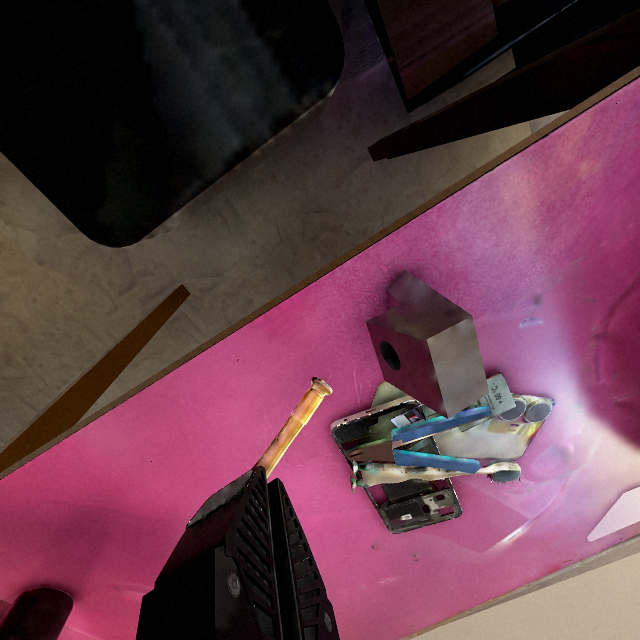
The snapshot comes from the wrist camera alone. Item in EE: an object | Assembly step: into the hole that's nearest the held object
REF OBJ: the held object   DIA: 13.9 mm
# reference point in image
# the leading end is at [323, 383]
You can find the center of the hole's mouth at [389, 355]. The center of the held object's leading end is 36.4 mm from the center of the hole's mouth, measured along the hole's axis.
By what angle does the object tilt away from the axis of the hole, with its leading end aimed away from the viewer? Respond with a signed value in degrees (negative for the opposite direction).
8

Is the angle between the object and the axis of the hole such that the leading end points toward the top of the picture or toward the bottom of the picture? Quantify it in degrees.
up, 26 degrees

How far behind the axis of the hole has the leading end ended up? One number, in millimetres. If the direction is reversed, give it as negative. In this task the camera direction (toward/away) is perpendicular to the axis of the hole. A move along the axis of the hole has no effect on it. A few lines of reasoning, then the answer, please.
Leading end at [323, 383], hole at [389, 355]
Gap along the axis ≈ 36.4 mm
Pushed straight in, it lands at [379, 354]
Its miss has a component of 8.5 px away from the viewer
Scale that way ≈ 0.72 px/mm
Offset = 8.5 / 0.72 = 11.8 mm
So: 11.8
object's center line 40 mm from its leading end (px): [276, 449]
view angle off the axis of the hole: 66 degrees
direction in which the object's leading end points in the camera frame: [0.56, -0.70, 0.43]
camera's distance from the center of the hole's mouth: 16.3 cm
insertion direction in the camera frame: [0.88, -0.40, 0.26]
